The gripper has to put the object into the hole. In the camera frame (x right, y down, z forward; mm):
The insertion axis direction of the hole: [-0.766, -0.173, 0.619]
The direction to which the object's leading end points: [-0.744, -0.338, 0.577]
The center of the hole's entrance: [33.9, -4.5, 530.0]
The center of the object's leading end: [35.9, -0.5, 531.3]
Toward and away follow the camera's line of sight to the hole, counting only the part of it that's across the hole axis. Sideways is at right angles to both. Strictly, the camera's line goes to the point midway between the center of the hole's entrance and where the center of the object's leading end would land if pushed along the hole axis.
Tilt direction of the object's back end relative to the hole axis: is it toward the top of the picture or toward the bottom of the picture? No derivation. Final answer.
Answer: Down
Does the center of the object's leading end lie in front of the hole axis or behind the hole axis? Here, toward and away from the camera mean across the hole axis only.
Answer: Behind
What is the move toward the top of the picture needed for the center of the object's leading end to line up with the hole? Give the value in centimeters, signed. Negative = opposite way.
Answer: 0.35
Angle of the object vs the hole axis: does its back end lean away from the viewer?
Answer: Yes
